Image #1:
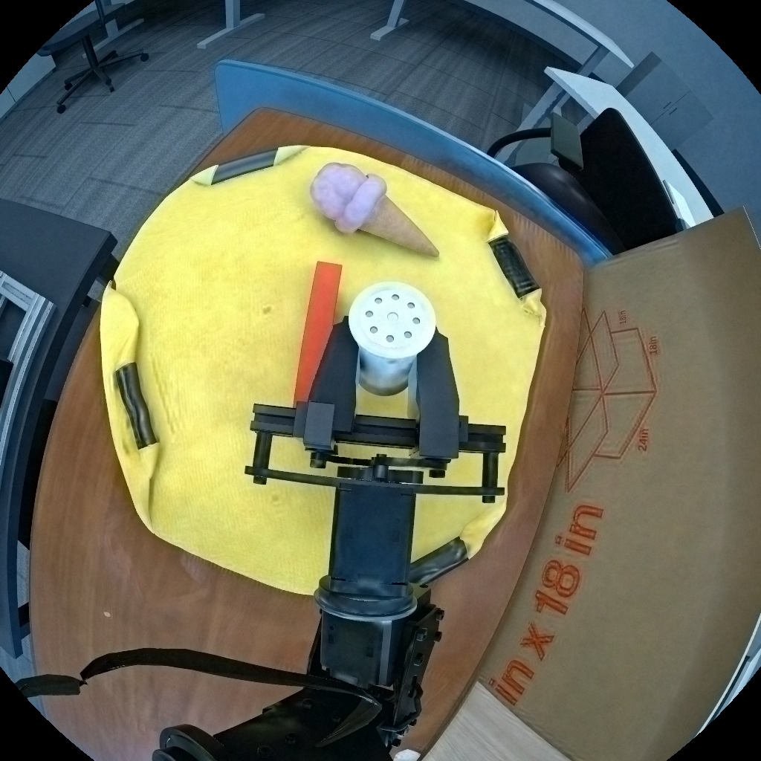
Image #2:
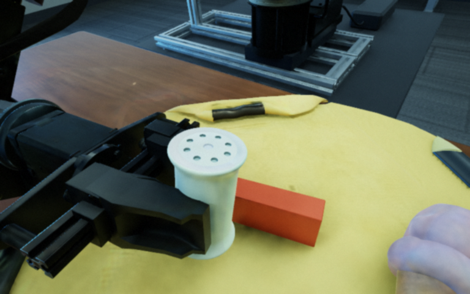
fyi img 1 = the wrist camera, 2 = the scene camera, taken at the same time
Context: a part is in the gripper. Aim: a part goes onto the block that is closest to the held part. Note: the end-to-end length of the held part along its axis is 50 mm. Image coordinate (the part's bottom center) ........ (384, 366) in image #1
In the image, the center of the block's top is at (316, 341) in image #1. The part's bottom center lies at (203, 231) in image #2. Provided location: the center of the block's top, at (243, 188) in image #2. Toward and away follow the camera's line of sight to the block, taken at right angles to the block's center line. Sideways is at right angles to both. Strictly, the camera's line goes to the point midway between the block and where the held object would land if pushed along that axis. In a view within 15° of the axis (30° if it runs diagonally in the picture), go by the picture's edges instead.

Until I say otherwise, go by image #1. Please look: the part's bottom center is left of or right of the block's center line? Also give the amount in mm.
Right, 33.9 mm
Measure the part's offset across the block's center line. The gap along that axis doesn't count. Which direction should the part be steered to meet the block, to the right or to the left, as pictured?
It should be steered to the left.
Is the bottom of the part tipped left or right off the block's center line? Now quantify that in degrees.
Right, 12°
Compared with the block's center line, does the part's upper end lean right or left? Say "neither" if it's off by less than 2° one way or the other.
Left
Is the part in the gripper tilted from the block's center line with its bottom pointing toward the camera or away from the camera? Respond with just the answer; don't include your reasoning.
Toward
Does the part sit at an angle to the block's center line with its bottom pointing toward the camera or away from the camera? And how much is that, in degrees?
Toward, 2°
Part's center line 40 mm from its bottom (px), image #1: (390, 329)
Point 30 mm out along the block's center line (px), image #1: (319, 319)
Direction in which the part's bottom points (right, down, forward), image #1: [-0.05, 0.29, 0.96]
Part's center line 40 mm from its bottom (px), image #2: (207, 167)
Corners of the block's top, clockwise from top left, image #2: (182, 162), (326, 199), (322, 221), (171, 178)
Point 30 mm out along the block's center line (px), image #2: (241, 149)
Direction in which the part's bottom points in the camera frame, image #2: [-0.10, 0.82, 0.57]
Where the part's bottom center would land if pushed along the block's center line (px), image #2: (204, 235)
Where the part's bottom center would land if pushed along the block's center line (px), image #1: (382, 367)
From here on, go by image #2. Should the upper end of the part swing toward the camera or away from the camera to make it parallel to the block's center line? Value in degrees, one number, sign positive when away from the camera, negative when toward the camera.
-6
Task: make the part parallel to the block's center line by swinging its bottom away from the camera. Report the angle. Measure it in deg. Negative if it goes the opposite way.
6
